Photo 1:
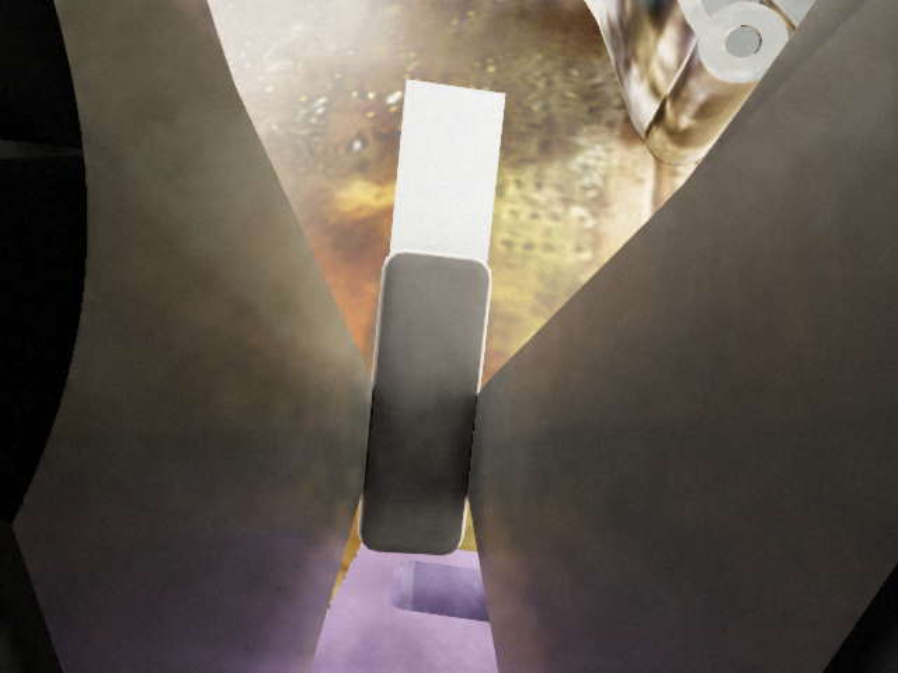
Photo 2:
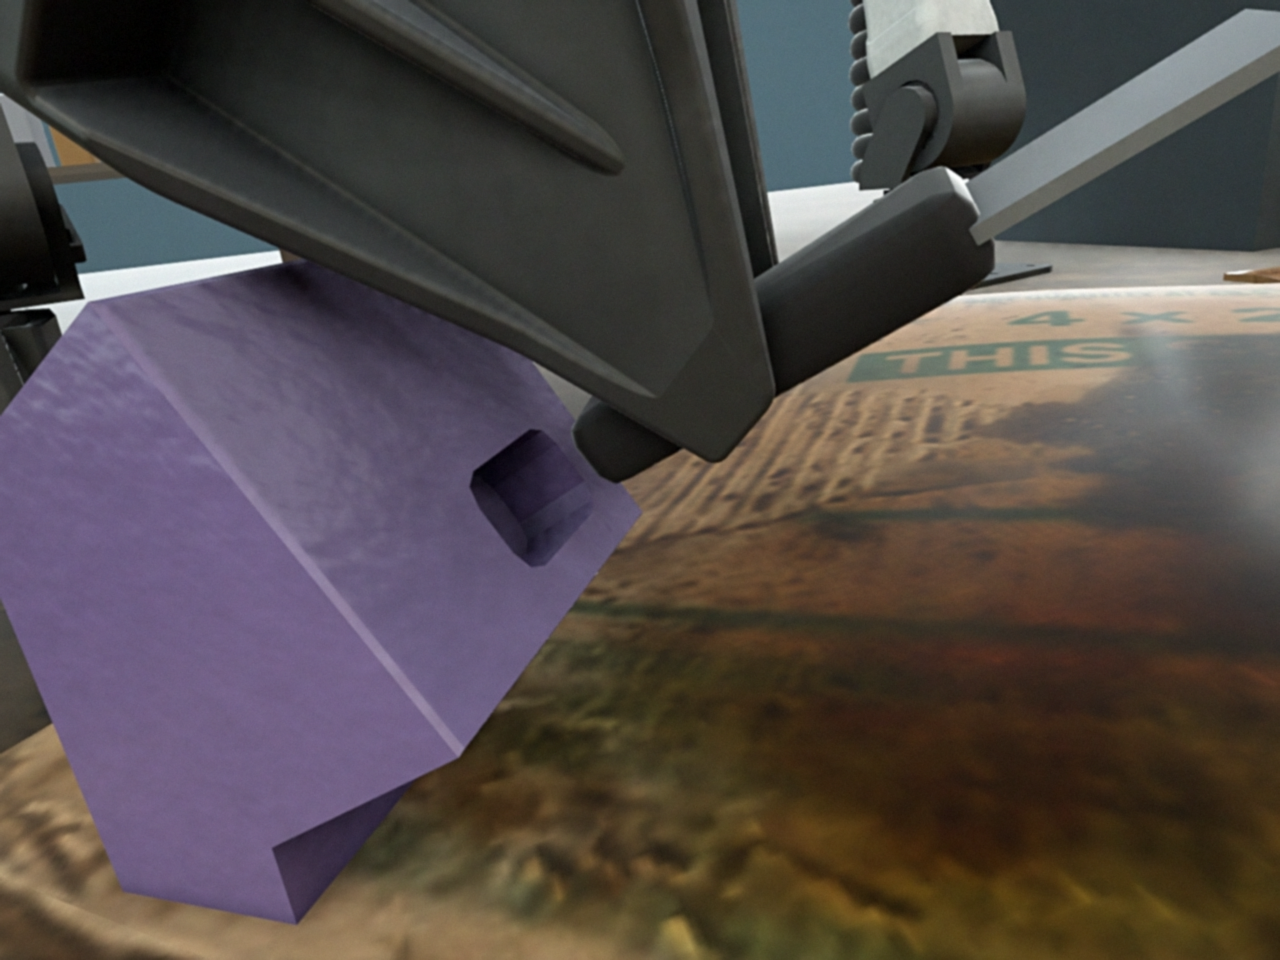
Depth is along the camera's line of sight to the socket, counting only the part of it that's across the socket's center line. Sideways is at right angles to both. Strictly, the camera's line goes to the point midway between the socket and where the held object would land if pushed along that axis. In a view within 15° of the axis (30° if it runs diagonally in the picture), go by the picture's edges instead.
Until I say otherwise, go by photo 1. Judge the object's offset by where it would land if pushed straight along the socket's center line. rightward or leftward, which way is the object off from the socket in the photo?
leftward
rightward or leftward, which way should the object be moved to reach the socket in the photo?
rightward
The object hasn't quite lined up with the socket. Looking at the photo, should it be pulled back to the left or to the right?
It should be pulled back to the right.
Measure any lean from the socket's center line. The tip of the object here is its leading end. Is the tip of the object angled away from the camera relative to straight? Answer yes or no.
no
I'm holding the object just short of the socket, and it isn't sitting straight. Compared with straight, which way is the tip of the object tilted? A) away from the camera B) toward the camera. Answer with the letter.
B
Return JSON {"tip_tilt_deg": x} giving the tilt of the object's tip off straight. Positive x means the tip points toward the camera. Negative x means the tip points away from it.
{"tip_tilt_deg": 3}
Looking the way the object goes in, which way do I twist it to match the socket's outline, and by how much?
Clockwise, 10°
